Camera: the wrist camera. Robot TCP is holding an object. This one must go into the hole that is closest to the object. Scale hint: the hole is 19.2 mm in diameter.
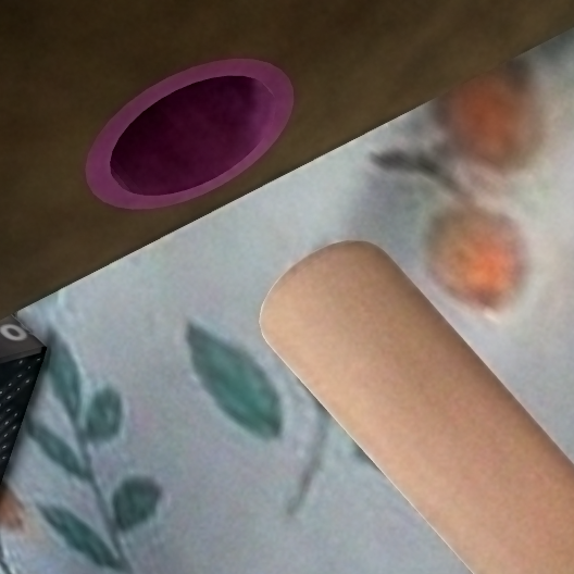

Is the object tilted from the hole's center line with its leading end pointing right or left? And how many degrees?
left, 2°

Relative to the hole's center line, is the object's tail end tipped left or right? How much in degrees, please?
right, 2°

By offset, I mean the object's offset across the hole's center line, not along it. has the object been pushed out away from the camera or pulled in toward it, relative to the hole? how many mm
pulled in toward the camera, 4.4 mm

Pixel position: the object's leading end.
x=302, y=267

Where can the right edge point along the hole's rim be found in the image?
x=273, y=92

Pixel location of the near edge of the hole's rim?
x=164, y=96

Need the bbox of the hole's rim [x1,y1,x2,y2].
[110, 75, 275, 195]

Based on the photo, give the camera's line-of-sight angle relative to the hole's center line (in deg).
61°

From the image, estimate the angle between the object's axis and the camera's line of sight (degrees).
71°

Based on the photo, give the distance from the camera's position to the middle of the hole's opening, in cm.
9.9 cm

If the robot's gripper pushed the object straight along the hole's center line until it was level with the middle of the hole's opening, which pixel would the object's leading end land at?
x=181, y=121

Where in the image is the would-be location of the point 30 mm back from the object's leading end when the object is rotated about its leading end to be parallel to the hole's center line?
x=481, y=484

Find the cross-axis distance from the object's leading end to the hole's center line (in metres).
0.0044 m
